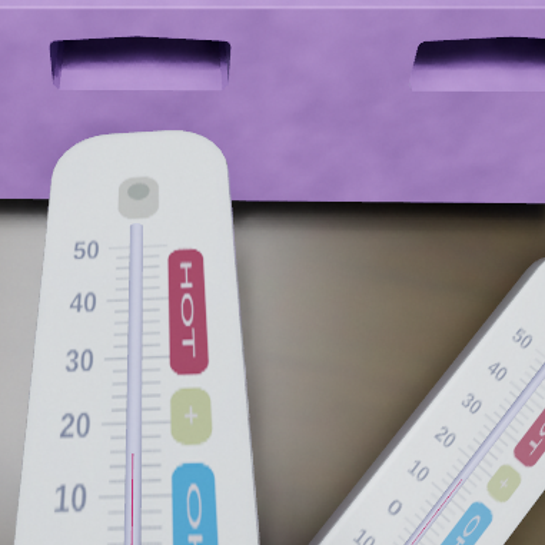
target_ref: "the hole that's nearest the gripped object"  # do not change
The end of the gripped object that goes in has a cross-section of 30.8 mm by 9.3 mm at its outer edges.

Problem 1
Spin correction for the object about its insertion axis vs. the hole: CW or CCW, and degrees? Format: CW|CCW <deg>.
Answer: CW 5
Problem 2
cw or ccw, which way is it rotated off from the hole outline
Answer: ccw
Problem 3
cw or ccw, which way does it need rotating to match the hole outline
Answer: cw
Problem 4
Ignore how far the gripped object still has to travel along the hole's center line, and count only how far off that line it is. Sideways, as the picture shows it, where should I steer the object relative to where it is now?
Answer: Further left
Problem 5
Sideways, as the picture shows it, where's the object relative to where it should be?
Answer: Too far right
